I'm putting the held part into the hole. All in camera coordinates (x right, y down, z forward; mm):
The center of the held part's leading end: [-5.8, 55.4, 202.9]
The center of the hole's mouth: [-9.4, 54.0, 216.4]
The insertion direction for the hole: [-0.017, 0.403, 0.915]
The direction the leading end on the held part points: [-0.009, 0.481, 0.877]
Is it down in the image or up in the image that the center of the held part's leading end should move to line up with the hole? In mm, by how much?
6.7 mm up
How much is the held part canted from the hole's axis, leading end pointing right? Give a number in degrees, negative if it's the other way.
0
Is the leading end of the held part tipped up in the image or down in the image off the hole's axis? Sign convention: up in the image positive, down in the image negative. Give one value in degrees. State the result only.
-5
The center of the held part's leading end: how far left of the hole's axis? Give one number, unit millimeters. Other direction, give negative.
-3.3
